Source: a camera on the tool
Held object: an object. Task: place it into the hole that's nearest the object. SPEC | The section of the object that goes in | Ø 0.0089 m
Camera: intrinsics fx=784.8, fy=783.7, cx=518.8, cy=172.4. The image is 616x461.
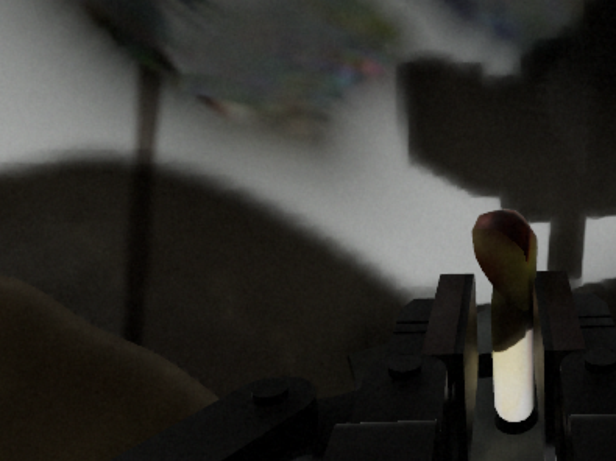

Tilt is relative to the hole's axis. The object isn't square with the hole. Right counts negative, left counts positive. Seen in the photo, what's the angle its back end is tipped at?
-4.9°
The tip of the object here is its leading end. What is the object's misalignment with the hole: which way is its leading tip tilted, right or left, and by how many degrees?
Left, 4.9 degrees
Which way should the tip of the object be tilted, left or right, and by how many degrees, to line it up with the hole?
Right, 4.9 degrees
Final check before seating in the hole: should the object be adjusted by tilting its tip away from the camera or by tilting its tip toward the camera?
It should be adjusted by tilting its tip 11.5° toward the camera.
